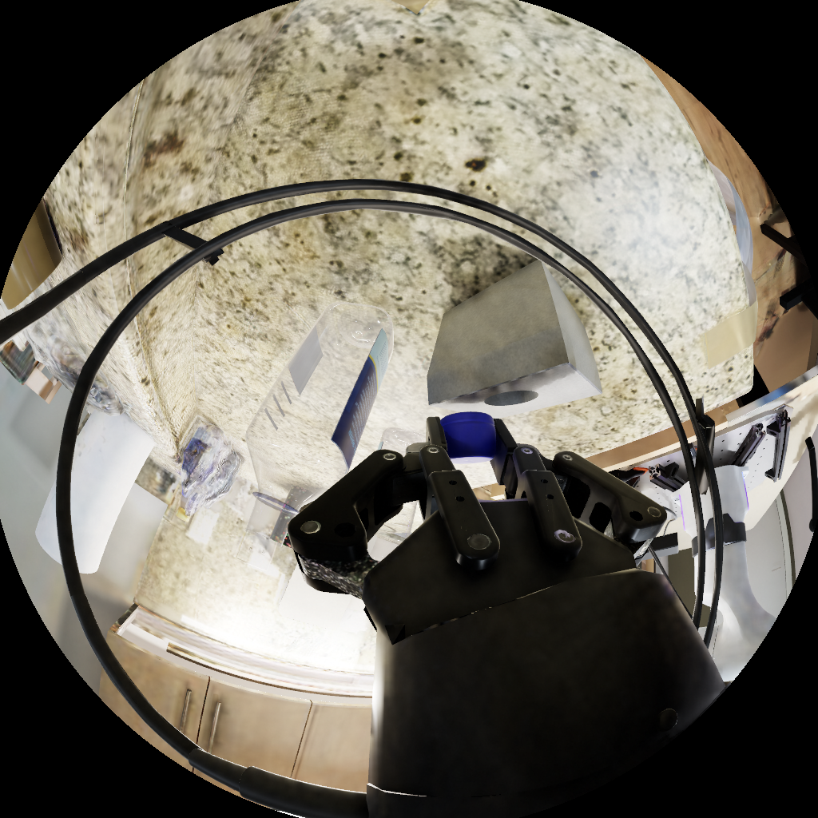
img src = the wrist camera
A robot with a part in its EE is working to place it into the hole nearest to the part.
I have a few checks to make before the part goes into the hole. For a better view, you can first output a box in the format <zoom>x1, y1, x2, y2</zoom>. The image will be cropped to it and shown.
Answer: <zoom>370, 290, 660, 580</zoom>
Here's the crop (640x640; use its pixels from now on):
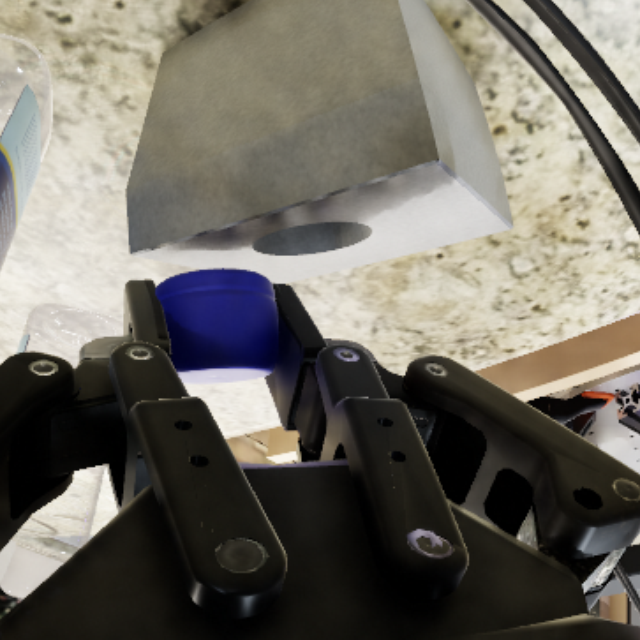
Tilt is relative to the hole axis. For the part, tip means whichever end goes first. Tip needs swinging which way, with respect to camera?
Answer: Toward the camera.
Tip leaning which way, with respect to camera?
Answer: Away from the camera.
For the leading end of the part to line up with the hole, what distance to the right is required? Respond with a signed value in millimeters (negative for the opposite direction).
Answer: 26.8
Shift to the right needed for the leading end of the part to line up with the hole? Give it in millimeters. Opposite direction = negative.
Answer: 26.8
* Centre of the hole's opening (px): [312, 240]
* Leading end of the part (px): [212, 284]
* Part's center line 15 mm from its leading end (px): [216, 343]
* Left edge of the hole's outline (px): [252, 247]
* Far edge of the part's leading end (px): [218, 299]
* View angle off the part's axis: 74°
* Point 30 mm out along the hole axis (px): [325, 355]
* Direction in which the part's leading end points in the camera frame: [-0.01, -0.95, 0.32]
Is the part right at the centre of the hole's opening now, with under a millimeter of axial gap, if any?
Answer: No
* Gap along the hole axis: 9.9 mm
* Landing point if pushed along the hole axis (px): [209, 246]
